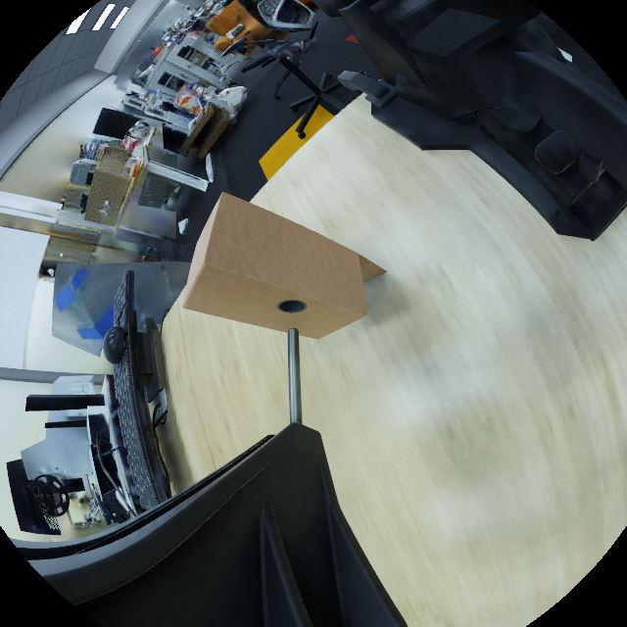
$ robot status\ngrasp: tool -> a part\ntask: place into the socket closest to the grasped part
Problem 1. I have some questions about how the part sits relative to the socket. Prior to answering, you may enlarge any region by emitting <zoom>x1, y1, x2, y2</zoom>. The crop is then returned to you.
<zoom>200, 270, 350, 420</zoom>
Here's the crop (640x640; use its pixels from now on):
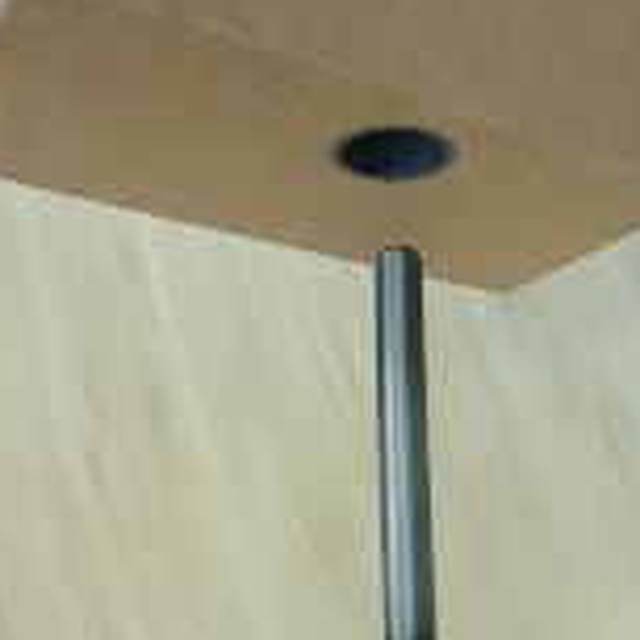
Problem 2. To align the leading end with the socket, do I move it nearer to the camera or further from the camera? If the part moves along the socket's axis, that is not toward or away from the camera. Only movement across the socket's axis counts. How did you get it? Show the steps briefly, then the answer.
Leading end at [397, 252], socket at [393, 154]
Gap along the axis ≈ 11.3 mm
Pushed straight in, it lands at [396, 139]
Its miss has a component of 15.6 px nearer to the camera
Scale that way ≈ 4.9 px/mm
Offset = 15.6 / 4.9 = 3.2 mm
=> further
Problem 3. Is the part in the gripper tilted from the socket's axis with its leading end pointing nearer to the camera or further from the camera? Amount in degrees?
further, 1°
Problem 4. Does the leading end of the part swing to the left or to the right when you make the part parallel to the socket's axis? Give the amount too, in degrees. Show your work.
Leading end at [397, 252]
30 mm back along its center line: [409, 595]
If it were straight, that would be at [405, 596]
The difference has a component of 4.1 px to the right
At about 12.47 px/mm, that's 4.1 / 12.47 = 0.3 mm
Its rear end leans asin(0.3 / 30) = 1° that way, so its leading end points to the left
=> right, 1°
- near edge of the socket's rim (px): [393, 129]
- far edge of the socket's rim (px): [394, 178]
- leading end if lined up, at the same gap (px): [394, 265]
